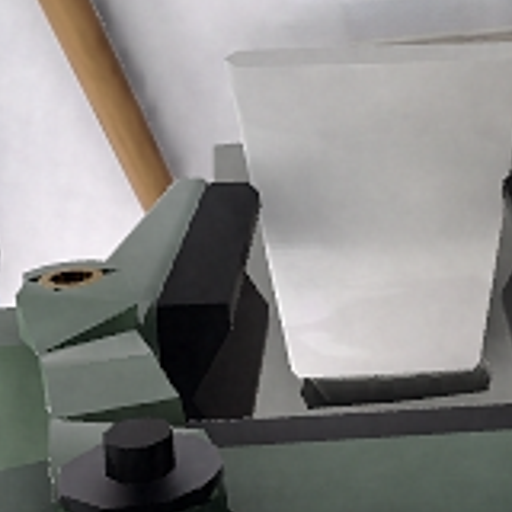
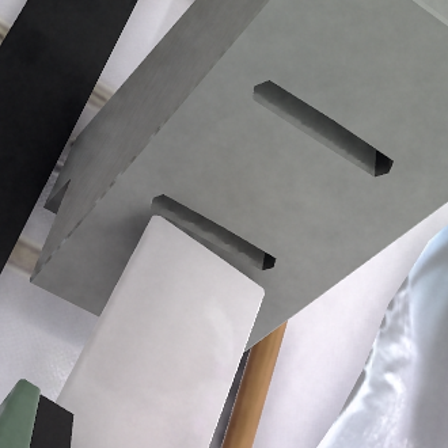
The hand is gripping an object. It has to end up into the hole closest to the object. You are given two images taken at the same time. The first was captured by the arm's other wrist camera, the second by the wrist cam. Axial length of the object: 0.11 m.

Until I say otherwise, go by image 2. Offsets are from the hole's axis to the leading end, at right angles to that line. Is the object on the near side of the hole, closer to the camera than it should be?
No

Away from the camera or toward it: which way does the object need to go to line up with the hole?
toward

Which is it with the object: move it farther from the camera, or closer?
Move it closer to the camera, 2.7 mm.

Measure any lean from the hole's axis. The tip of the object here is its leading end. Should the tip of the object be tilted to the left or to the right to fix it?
The tip should be tilted to the left.

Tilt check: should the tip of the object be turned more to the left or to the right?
left

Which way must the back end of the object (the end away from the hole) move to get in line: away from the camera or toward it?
Toward it

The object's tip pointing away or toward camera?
toward

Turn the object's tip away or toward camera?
away
